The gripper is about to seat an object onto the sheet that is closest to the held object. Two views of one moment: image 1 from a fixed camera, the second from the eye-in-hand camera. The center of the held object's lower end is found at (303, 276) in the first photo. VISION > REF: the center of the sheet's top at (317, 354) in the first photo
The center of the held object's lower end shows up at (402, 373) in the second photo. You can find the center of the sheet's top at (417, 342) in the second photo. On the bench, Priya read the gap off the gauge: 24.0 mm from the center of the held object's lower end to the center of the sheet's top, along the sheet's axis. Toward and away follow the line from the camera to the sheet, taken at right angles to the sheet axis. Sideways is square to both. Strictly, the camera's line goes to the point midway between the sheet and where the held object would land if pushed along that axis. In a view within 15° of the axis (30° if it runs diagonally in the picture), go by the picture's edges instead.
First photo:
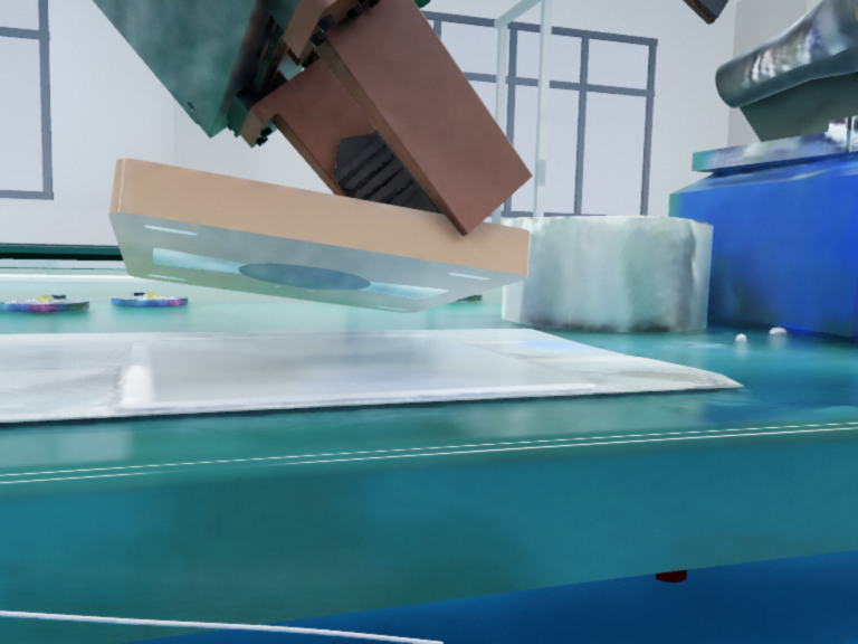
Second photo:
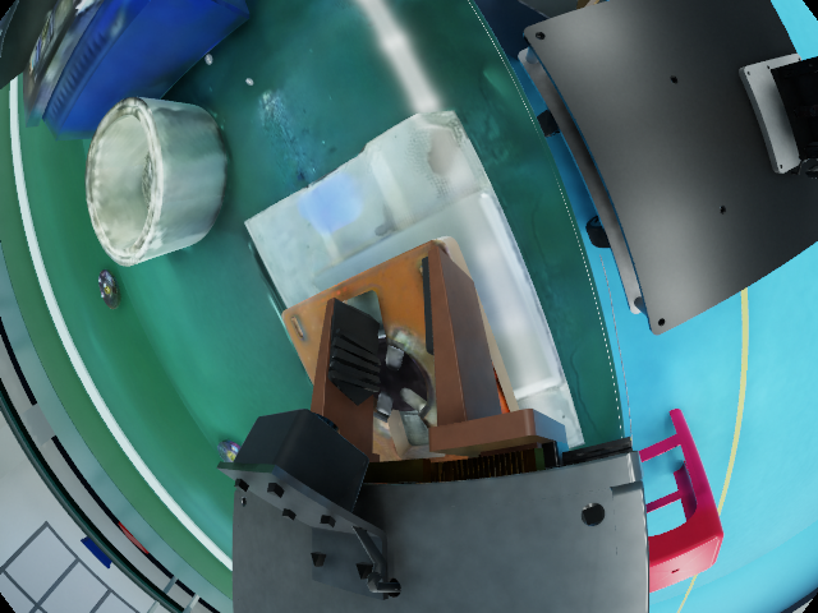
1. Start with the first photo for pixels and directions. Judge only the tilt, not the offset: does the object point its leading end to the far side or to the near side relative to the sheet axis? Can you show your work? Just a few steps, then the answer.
If it were straight, the object would be seen about 88° from end-on
It's seen about 100° from end-on
Its back end leans 100 - 88 = 12° to the far side, so its leading end points to the near side
So: near side
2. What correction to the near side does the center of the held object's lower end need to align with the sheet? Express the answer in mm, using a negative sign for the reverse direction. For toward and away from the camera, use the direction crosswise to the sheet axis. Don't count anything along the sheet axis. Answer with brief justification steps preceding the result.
The first photo: leading end at (303, 276), sheet at (317, 354)
The second photo: leading end at (402, 373), sheet at (417, 342)
Let g be the gap along the axis, d the offset away from the first photo's camera, and s the offset to the right in the first photo
s ≈ -4.8 mm
In the first photo it looks 24.3 mm out along the axis: 0.99 g + 0.14 d = 24.3
In the second photo it looks -0.7 mm across the axis (right is positive): -0.81 d - 0.59 s = -0.7
Solving: g = 23.9 mm, d = 4.4 mm
So: 4.4
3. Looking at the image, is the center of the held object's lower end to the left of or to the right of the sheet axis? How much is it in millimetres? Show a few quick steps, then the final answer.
Leading end at (303, 276), sheet at (317, 354)
Gap along the axis ≈ 24.0 mm
Pushed straight on, it lands at (302, 352)
Its miss has a component of 15.5 px left
Scale that way ≈ 3.22 px/mm
Offset = 15.5 / 3.22 = 4.8 mm
So: 4.8 mm left
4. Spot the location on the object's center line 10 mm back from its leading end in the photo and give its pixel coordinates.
(306, 245)
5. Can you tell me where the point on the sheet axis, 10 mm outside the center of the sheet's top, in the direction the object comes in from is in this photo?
(318, 322)
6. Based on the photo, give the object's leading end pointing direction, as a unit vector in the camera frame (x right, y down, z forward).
[-0.08, 0.99, -0.13]
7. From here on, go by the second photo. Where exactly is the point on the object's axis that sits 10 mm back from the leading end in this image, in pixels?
(393, 382)
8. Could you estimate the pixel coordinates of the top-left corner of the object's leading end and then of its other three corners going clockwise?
(294, 304), (453, 232), (531, 446), (369, 460)
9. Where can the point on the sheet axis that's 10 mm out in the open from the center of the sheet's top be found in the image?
(413, 350)
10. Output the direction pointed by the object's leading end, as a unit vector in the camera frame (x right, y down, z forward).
[0.43, -0.28, 0.86]
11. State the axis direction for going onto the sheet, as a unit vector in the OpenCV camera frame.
[0.21, -0.34, 0.92]
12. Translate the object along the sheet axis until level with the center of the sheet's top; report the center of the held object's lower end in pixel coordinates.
(412, 351)
